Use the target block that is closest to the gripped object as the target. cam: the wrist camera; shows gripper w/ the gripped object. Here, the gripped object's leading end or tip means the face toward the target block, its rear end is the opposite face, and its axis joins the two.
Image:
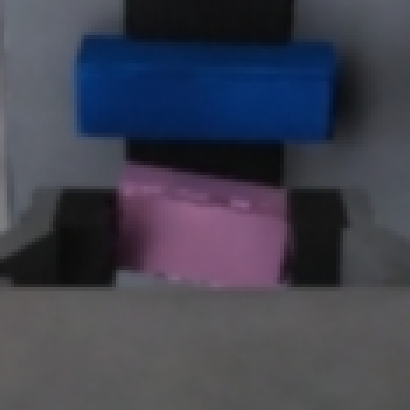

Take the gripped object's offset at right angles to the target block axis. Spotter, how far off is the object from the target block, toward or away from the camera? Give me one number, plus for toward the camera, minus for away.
-21.4 mm
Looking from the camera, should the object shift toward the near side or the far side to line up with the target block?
Near side
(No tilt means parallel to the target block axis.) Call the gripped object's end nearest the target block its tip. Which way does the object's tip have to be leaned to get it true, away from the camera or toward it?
Toward
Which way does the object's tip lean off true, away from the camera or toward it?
Away
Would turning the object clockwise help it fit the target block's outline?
No.
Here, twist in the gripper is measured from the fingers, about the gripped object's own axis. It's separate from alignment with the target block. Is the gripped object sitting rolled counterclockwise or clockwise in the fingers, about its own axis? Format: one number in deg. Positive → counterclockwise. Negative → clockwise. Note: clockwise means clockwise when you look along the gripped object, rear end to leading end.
-10
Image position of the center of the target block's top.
(205, 109)
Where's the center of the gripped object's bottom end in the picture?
(202, 217)
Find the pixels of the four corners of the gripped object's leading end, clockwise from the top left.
(125, 161), (293, 190), (277, 273), (110, 244)
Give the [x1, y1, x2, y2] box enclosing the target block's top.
[78, 73, 333, 144]
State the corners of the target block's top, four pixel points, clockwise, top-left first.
(78, 73), (333, 80), (328, 144), (80, 138)
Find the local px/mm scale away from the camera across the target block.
4.6
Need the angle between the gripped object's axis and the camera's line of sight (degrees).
21
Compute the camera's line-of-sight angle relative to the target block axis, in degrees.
36
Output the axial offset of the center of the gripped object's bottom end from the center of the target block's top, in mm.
4.0
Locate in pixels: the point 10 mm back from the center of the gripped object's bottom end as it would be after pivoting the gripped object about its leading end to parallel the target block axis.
(200, 257)
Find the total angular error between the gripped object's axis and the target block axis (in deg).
20
